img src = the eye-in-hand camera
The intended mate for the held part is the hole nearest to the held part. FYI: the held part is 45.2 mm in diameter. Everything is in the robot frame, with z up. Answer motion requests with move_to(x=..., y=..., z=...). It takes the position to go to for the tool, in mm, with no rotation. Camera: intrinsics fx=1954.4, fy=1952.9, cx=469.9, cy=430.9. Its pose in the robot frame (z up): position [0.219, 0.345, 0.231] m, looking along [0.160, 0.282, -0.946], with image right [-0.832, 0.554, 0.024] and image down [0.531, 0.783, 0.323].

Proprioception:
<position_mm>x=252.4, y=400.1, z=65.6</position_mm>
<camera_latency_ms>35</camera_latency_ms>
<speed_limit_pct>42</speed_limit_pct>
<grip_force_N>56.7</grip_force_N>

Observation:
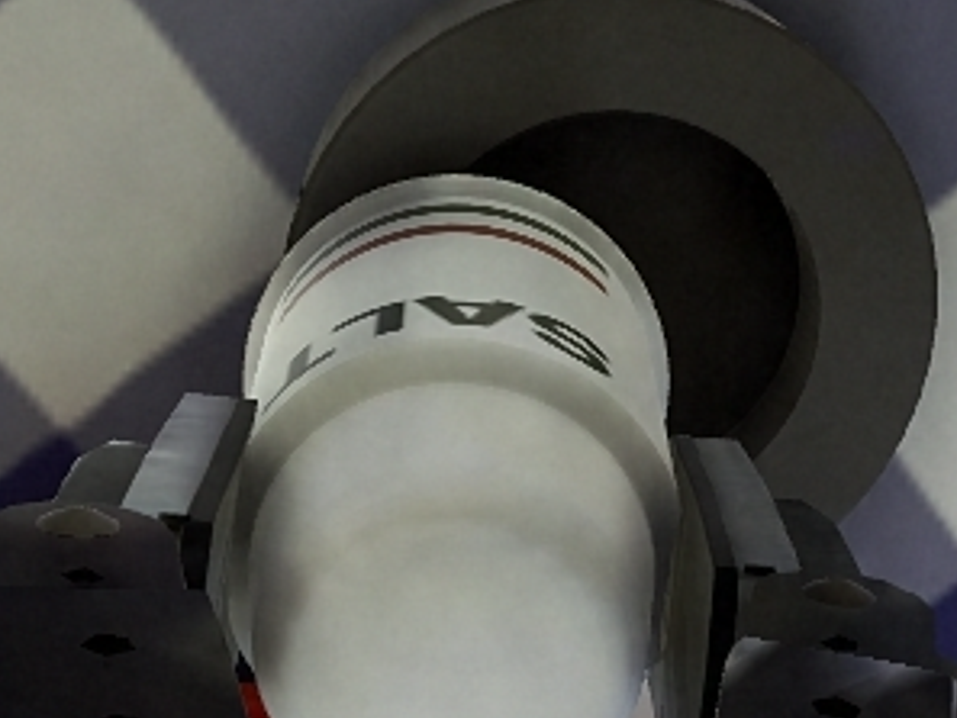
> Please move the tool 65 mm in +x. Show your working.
Now at x=252.4, y=400.1, z=65.6
Move by x=65.0, y=0.0, z=0.0
x: 252.4 + 65.0 = 317.4
y: 400.1 + 0.0 = 400.1
z: 65.6 + 0.0 = 65.6
=> move_to(x=317.4, y=400.1, z=65.6)
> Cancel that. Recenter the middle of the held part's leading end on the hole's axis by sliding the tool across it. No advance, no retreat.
move_to(x=235.5, y=404.8, z=65.6)
